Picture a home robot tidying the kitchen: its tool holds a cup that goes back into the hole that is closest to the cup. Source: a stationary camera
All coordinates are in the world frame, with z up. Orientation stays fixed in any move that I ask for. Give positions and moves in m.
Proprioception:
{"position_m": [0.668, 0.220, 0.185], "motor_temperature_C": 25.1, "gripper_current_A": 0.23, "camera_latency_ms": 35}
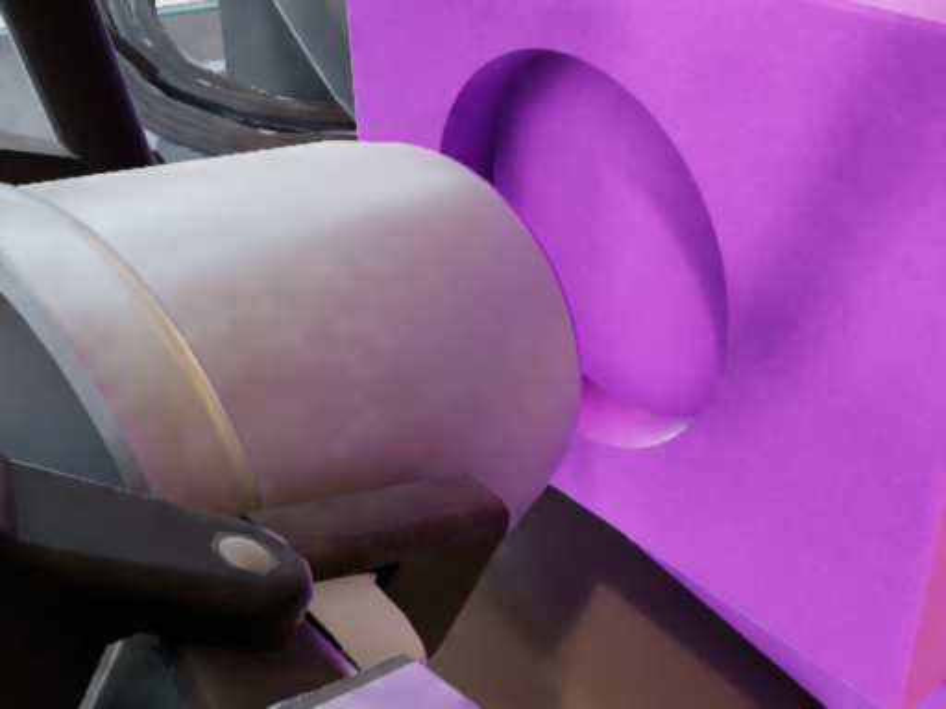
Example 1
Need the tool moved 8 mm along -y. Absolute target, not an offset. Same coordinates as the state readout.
[0.668, 0.212, 0.185]
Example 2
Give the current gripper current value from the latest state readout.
0.23 A
